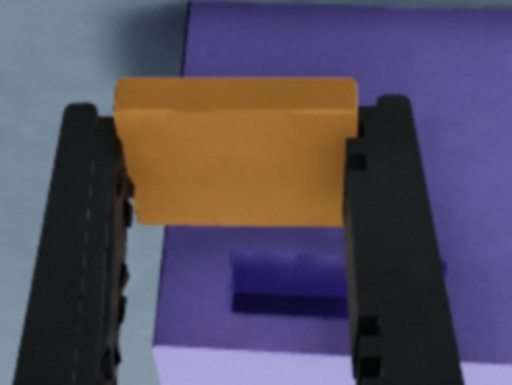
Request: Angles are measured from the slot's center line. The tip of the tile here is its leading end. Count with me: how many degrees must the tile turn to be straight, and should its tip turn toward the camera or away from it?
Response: 2 degrees, away from the camera.
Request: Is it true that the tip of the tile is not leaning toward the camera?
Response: No
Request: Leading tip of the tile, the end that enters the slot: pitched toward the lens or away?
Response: Toward the lens
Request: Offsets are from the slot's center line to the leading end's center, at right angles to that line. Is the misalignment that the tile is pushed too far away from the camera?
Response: No
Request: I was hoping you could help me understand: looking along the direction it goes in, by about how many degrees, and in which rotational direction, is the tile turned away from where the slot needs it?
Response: 2° counterclockwise
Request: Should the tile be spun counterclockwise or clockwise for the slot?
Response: Clockwise
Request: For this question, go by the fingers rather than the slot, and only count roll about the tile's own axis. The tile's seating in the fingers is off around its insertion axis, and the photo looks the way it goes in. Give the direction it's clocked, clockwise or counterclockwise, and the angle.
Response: clockwise, 2°
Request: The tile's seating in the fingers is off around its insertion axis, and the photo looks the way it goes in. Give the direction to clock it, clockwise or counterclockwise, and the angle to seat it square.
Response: counterclockwise, 2°
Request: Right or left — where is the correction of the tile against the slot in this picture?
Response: Right
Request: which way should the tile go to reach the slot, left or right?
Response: right
